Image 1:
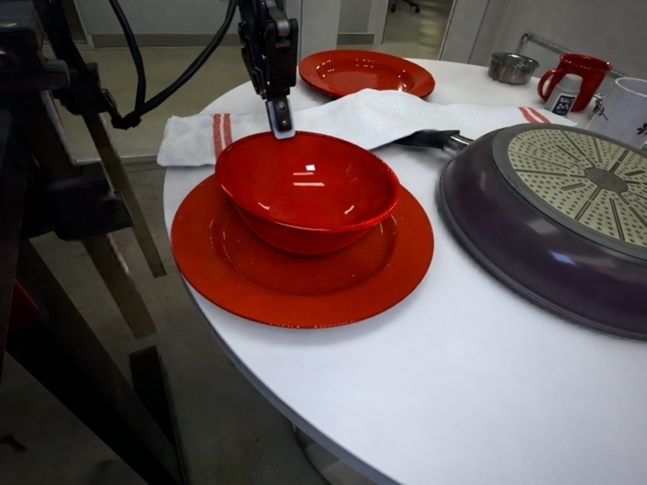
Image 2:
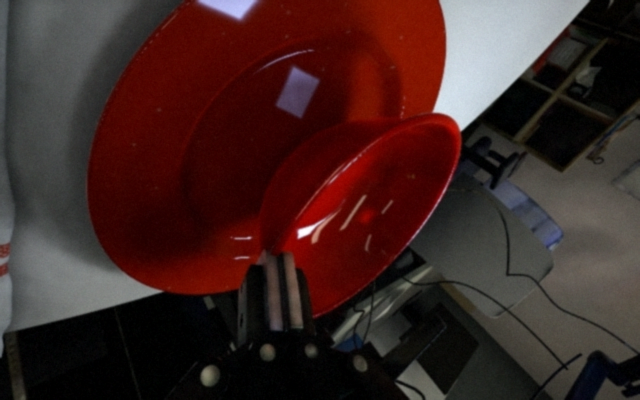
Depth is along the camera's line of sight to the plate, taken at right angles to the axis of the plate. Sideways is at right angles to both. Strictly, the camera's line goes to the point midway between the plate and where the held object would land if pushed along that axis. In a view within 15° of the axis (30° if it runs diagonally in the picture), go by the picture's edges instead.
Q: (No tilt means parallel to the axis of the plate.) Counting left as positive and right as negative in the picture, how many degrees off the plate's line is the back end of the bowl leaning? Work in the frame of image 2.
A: -4°
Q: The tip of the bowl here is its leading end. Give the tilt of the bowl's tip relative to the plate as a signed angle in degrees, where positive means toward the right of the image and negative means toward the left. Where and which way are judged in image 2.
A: -4°
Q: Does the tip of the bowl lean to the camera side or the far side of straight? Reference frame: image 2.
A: It leans to the far side, by 4°.
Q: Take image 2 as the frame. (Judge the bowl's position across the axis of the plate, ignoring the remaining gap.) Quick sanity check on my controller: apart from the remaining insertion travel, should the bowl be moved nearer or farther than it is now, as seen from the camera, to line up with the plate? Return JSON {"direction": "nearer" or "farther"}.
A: {"direction": "nearer"}
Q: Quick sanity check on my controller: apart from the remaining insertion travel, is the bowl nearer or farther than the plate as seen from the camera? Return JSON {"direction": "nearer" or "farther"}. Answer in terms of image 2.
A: {"direction": "farther"}
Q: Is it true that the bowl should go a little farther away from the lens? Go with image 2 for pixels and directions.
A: No
